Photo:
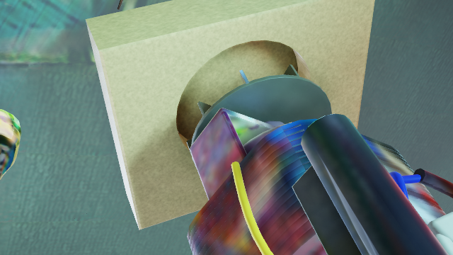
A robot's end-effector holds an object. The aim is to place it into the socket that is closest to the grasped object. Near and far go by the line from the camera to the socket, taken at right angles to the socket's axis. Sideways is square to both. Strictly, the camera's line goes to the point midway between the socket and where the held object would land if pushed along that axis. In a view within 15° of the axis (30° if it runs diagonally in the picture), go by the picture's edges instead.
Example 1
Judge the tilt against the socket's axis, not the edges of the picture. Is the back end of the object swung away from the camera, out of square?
Yes
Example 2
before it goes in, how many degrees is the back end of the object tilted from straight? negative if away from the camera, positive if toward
-3°
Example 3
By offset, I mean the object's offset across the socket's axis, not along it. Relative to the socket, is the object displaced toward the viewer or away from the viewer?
Away from the viewer
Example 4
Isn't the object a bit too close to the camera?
No
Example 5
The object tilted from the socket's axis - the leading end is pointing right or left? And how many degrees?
6 degrees right
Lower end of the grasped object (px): [256, 122]
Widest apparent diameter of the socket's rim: 147 px
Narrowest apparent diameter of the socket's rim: 108 px
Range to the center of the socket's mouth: 25.0 cm
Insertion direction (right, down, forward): [-0.37, -0.58, 0.73]
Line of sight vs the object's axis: 48 degrees
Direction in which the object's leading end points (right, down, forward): [-0.30, -0.66, 0.68]
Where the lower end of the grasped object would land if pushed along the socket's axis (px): [250, 114]
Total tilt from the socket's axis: 7 degrees
